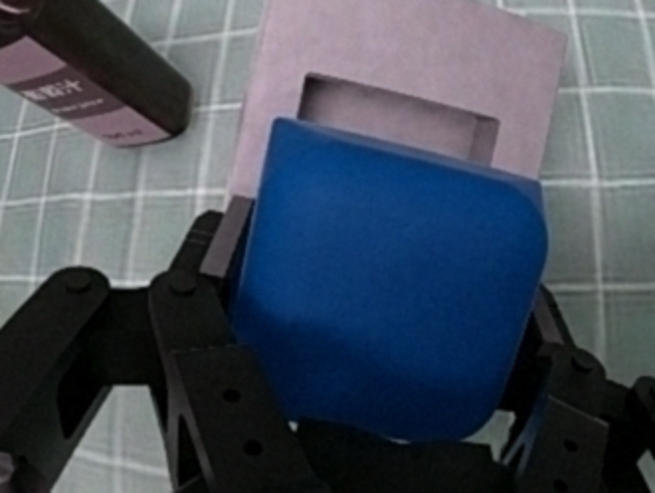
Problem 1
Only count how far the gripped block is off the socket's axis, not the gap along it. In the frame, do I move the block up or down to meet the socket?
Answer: up
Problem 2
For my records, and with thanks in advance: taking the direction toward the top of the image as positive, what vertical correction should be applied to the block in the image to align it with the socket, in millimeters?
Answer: +10.9 mm
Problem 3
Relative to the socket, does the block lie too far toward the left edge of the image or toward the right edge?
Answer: It lies too far toward the left edge.
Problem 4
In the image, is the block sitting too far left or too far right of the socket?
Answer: Left
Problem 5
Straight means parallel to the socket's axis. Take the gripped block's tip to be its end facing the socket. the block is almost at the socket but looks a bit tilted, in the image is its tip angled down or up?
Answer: its tip is angled down.
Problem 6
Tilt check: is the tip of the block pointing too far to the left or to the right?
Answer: right
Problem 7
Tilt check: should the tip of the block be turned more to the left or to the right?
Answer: left
